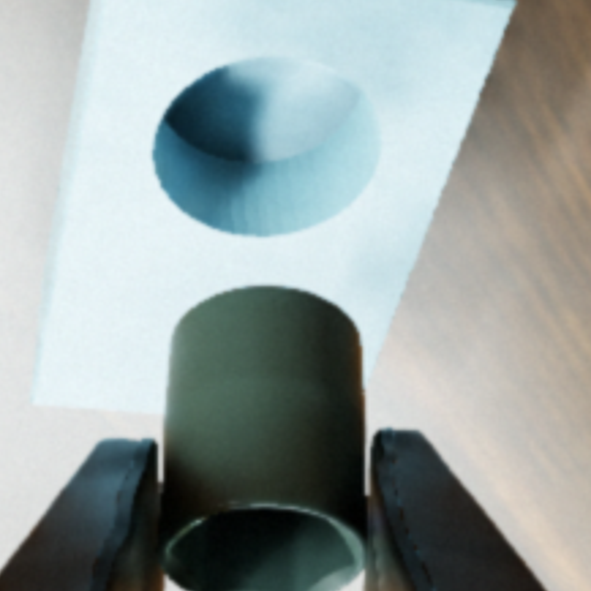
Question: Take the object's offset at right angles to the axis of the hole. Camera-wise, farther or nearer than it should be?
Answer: Farther
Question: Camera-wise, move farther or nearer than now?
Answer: Nearer
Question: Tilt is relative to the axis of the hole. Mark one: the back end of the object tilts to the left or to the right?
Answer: left
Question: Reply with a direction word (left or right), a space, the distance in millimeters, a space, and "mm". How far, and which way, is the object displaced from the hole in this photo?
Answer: left 2.1 mm
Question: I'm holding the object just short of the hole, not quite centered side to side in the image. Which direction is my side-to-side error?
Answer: Leftward.
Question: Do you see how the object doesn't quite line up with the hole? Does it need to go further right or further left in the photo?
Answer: It needs to go further right.
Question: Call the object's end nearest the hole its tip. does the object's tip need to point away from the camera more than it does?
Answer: yes
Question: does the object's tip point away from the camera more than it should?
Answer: no
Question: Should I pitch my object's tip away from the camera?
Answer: Yes.
